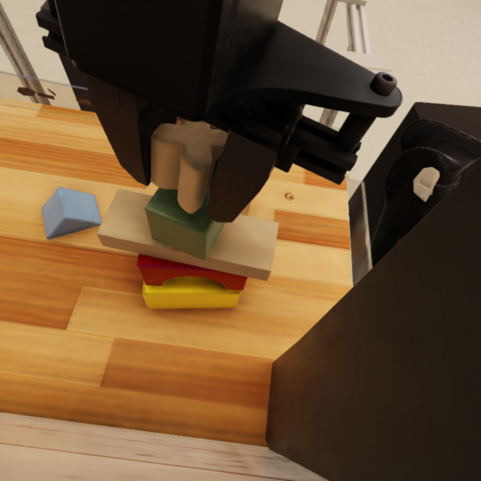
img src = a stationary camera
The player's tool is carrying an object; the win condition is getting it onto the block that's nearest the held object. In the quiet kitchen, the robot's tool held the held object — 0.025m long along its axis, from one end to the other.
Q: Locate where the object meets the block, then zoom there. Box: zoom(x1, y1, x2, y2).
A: zoom(120, 110, 270, 260)
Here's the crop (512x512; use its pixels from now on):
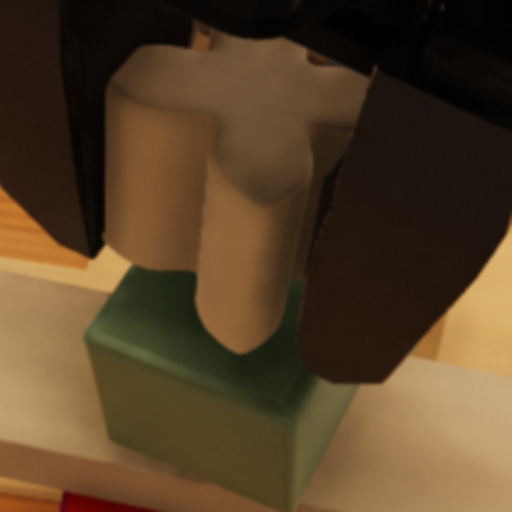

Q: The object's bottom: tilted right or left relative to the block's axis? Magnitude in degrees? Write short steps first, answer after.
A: Bottom at x=239, y=247
20 mm back along its center line: x=256, y=124
If it were straight, that would be at x=231, y=126
The difference has a component of 24.6 px right
At about 9.6 px/mm, that's 24.6 / 9.6 = 2.6 mm
Its rear end leans asin(2.6 / 20) = 7° that way, so its bottom points left
Final answer: 7 degrees left

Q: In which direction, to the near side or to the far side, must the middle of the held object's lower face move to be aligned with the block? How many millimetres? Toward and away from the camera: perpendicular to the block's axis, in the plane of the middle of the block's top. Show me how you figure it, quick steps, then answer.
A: Bottom at x=239, y=247, block at x=238, y=290
Gap along the axis ≈ 8.6 mm
Pushed straight on, it lands at x=241, y=289
Its miss has a component of 1.0 px to the far side
Scale that way ≈ 6.39 px/mm
Offset = 1.0 / 6.39 = 0.2 mm
Final answer: 0.2 mm to the near side

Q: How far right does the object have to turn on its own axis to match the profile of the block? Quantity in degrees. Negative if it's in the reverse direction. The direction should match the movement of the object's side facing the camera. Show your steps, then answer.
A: Across its bottom, its midline runs from x=168, y=186 to x=311, y=310
Matched to the block, that would run from x=148, y=204 to x=330, y=290
So it's rolled about 19° left
Final answer: +19

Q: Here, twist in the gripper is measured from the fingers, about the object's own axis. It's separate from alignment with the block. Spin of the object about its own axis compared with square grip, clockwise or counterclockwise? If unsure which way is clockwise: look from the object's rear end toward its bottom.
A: clockwise

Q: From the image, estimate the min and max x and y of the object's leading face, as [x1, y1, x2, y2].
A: [89, 142, 380, 366]

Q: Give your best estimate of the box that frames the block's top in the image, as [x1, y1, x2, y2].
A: [78, 173, 386, 422]

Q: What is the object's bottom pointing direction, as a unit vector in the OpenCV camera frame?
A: [-0.22, 0.50, 0.84]

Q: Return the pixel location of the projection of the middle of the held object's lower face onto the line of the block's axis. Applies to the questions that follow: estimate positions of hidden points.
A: x=235, y=248
